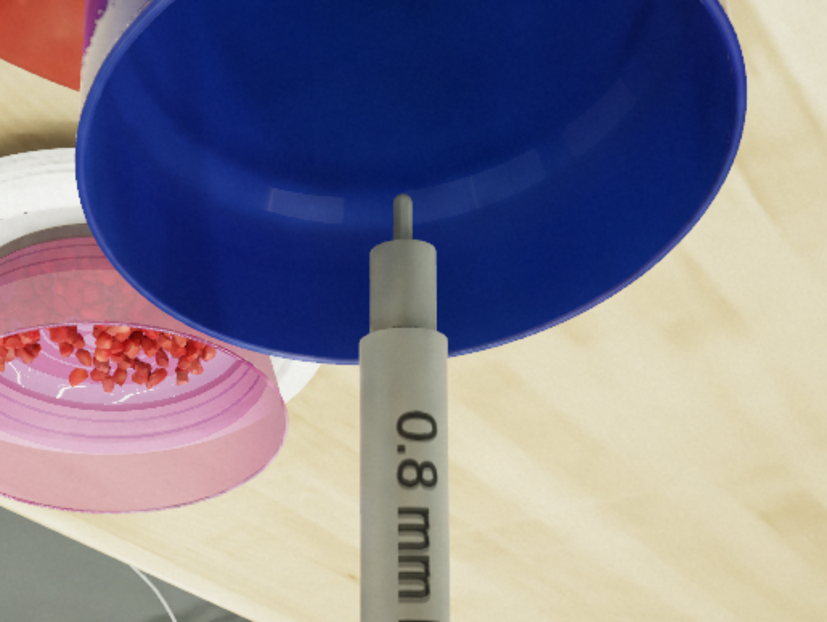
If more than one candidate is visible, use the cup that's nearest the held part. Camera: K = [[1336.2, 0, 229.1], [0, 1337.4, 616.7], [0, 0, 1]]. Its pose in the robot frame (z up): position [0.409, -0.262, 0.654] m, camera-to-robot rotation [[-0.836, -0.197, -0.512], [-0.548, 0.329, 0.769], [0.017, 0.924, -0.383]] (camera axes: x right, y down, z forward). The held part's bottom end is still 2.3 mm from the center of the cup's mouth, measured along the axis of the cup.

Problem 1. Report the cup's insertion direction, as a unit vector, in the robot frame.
[0.00, 0.00, -1.00]
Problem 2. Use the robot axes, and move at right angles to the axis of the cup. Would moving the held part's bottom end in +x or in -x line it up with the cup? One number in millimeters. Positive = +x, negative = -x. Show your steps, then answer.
Move right ≈ 0.2 mm, along [-0.73, -0.68, 0.00]
Move away from the camera ≈ -0.3 mm, along [-0.68, 0.73, 0.00]
x: 0.2 × -0.73 + -0.3 × -0.68 = 0.1 mm
So: +0.1
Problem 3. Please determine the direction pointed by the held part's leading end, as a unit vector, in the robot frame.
[0.12, -0.23, -0.97]
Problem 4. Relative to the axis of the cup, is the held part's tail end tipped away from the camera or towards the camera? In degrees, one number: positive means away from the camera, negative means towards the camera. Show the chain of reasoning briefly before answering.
If it were straight, the held part would be seen about 50° from end-on
It's seen about 65° from end-on
Its tail end leans 65 - 50 = 15° away from the camera, so its leading end points towards the camera
So: +15
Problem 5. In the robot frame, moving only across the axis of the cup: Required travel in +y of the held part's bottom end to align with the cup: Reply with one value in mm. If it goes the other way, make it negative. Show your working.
Move right ≈ 0.2 mm, along [-0.73, -0.68, 0.00]
Move away from the camera ≈ -0.3 mm, along [-0.68, 0.73, 0.00]
y: 0.2 × -0.68 + -0.3 × 0.73 = -0.4 mm
So: -0.4
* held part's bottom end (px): (402, 194)
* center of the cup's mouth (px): (402, 178)
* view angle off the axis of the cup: 50 degrees
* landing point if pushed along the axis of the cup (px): (401, 180)
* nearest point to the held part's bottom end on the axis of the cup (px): (403, 192)
